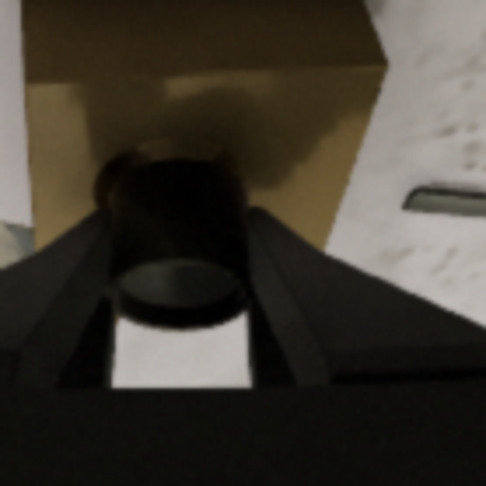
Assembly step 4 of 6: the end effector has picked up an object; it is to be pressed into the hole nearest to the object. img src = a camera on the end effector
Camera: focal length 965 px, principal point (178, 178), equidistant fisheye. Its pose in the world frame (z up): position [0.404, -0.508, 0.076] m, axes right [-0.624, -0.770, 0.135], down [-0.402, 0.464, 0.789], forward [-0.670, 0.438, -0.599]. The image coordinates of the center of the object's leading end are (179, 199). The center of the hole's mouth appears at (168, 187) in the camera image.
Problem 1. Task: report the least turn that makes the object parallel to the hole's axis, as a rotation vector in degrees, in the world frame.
[6, -4, 0]
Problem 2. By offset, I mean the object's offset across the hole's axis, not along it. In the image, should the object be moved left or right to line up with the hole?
Left
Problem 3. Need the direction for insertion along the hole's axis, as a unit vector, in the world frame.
[0.00, 0.00, -1.00]
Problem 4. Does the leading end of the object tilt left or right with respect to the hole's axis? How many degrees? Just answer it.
right, 7.5 deg
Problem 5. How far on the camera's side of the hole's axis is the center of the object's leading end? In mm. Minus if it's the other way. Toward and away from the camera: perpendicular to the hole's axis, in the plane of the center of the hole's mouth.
-0.7
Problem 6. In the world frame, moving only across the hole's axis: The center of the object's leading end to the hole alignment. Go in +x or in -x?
+x
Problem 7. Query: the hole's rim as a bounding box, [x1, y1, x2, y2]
[92, 138, 243, 230]
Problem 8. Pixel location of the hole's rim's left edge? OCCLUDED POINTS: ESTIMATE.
(92, 199)
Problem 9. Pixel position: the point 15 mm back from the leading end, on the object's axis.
(180, 275)
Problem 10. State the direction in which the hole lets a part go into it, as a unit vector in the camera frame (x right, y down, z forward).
[-0.13, -0.79, 0.60]
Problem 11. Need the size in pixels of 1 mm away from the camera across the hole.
3.5
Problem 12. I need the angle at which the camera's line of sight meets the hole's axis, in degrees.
53.6 deg
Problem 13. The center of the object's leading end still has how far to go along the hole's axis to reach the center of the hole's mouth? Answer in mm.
2.5 mm
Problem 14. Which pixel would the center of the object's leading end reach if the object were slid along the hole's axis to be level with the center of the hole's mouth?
(177, 188)
